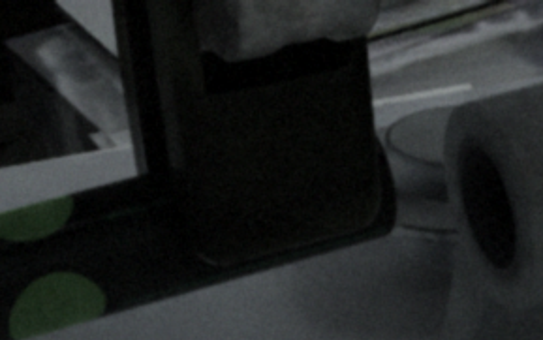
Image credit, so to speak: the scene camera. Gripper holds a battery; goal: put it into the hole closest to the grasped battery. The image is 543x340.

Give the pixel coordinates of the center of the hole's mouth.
(487, 207)

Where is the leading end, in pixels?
(376, 175)

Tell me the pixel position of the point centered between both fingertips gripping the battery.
(262, 206)

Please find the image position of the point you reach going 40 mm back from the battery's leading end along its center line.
(45, 267)

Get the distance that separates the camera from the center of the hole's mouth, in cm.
26.6 cm

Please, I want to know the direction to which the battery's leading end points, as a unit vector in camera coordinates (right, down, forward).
[0.92, -0.28, 0.29]

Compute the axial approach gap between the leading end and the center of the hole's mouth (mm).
13.6 mm

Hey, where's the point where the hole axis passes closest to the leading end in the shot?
(382, 237)

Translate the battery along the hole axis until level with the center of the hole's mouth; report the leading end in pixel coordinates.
(482, 146)

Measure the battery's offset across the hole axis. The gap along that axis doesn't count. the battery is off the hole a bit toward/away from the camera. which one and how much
toward, 3.8 mm
